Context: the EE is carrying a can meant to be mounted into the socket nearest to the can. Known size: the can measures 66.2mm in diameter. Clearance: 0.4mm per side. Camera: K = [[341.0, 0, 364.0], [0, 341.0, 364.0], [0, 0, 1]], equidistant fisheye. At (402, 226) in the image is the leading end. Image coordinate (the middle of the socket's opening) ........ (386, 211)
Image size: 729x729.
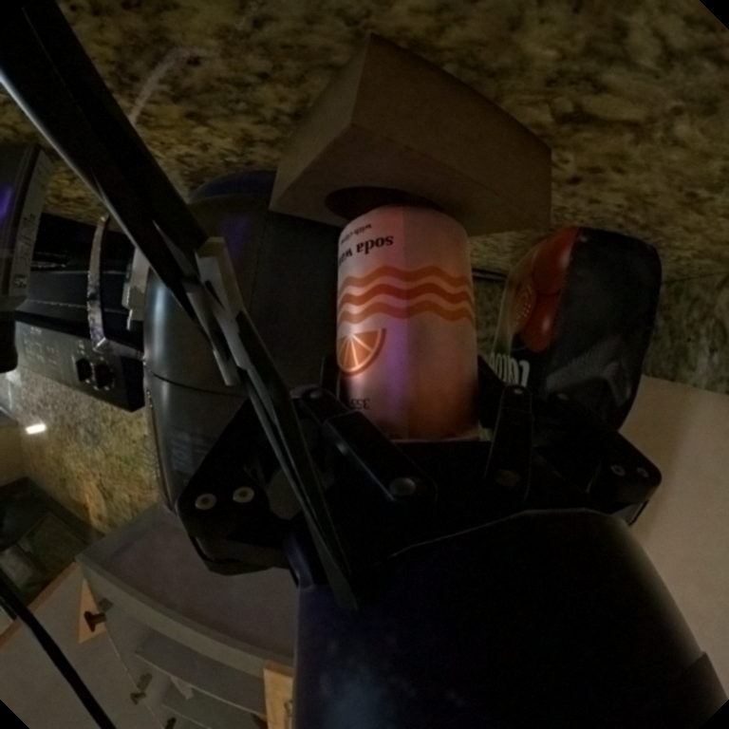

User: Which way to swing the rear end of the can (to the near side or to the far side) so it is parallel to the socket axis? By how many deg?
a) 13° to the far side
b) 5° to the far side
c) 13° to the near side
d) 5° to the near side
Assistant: a

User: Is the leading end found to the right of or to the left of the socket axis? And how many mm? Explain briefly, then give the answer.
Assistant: Leading end at (402, 226), socket at (386, 211)
Gap along the axis ≈ 7.0 mm
Pushed straight in, it lands at (404, 213)
Its miss has a component of 18.0 px right
Scale that way ≈ 1.89 px/mm
Offset = 18.0 / 1.89 = 9.5 mm
=> 9.5 mm right

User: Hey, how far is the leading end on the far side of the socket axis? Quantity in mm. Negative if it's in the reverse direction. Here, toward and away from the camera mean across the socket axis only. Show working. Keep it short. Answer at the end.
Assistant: Leading end at (402, 226), socket at (386, 211)
Gap along the axis ≈ 7.0 mm
Pushed straight in, it lands at (404, 213)
Its miss has a component of 0.8 px to the near side
Scale that way ≈ 0.6 px/mm
Offset = 0.8 / 0.6 = 1.3 mm
=> -1.3

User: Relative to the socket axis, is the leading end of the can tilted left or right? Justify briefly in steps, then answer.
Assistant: Leading end at (402, 226)
50 mm back along its center line: (406, 317)
If it were straight, that would be at (388, 319)
The difference has a component of 15.8 px right
At about 2.01 px/mm, that's 15.8 / 2.01 = 7.9 mm
Its rear end leans asin(7.9 / 50) = 9° that way, so its leading end points left
=> left
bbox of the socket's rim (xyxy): [324, 186, 449, 231]
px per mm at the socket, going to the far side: 0.6
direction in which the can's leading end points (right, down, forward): [0.00, -0.99, 0.11]
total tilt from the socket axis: 16°
